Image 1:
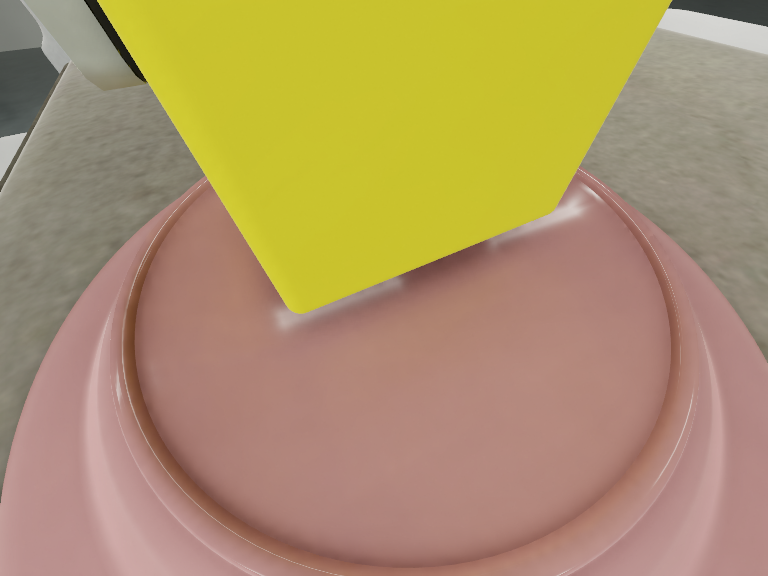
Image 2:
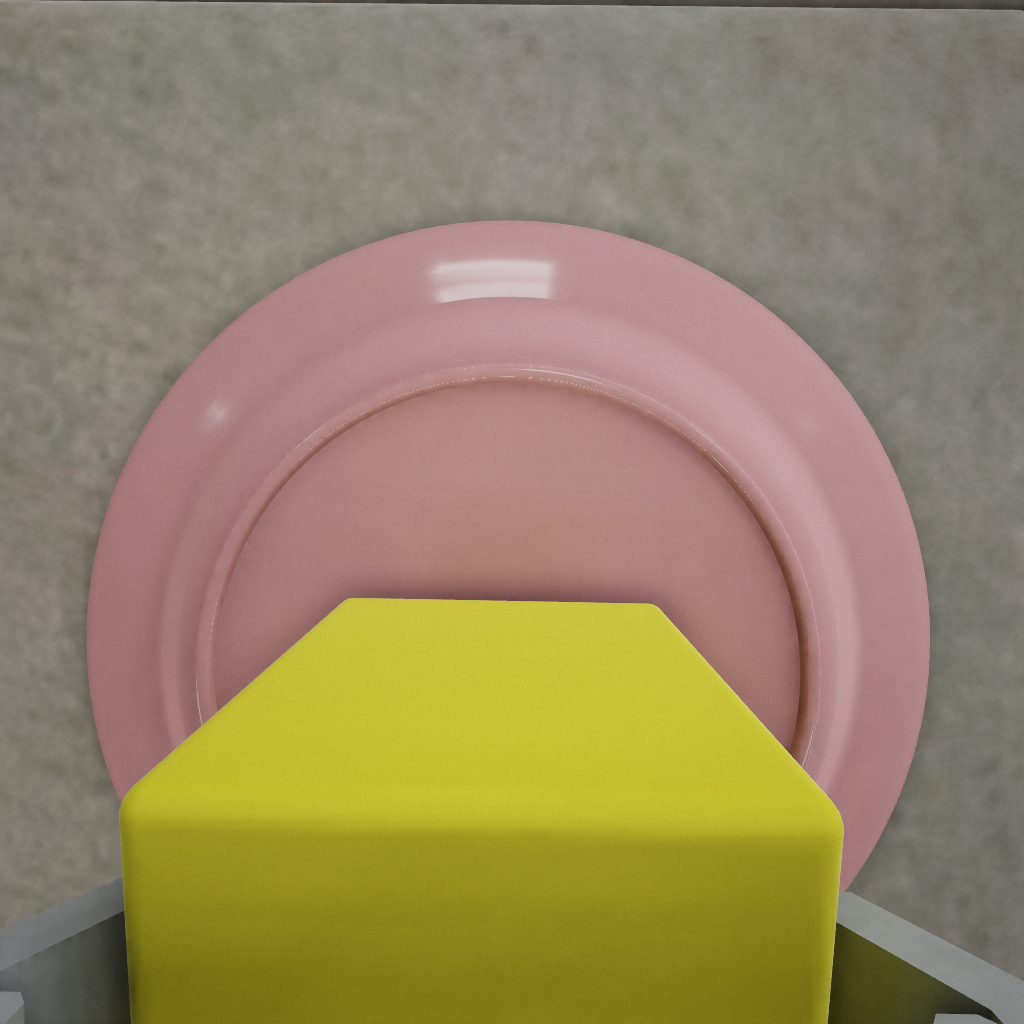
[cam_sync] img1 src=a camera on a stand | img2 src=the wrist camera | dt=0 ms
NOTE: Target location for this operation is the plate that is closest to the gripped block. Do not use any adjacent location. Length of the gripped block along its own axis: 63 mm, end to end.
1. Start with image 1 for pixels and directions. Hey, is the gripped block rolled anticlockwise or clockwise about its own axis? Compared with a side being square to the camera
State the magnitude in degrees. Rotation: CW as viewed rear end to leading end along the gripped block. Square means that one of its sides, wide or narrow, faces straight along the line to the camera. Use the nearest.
anticlockwise, 23°
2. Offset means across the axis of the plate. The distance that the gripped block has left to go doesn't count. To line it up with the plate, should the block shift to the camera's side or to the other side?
the camera's side
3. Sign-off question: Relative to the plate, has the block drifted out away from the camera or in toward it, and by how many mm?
Out away from the camera, 12.4 mm
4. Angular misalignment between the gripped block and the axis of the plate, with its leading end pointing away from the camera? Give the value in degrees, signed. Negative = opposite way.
-4
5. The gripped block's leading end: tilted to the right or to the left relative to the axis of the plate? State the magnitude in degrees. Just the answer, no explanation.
right, 2°
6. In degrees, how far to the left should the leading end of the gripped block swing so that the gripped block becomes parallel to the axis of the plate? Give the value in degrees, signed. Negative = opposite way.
2
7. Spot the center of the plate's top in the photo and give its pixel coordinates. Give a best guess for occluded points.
(394, 235)
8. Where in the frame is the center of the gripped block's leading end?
(377, 188)
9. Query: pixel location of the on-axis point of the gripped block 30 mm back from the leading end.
(366, 26)
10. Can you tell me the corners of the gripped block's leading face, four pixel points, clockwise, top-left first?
(247, 167), (417, 123), (553, 216), (296, 322)
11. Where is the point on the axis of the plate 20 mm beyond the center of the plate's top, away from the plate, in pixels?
(396, 158)
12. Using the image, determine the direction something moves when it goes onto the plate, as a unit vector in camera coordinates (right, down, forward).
[0.02, 0.55, 0.83]
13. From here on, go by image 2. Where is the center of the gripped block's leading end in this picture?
(498, 751)
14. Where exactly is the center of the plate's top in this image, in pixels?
(508, 676)
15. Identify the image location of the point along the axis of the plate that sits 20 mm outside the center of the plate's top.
(507, 715)
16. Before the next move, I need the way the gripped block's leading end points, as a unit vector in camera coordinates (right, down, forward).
[0.01, -0.11, 0.99]
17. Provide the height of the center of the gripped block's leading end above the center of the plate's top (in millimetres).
4.9 mm
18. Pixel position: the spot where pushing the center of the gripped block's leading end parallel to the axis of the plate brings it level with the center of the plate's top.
(499, 740)
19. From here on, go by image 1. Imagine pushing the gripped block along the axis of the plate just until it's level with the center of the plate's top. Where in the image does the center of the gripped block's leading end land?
(378, 203)
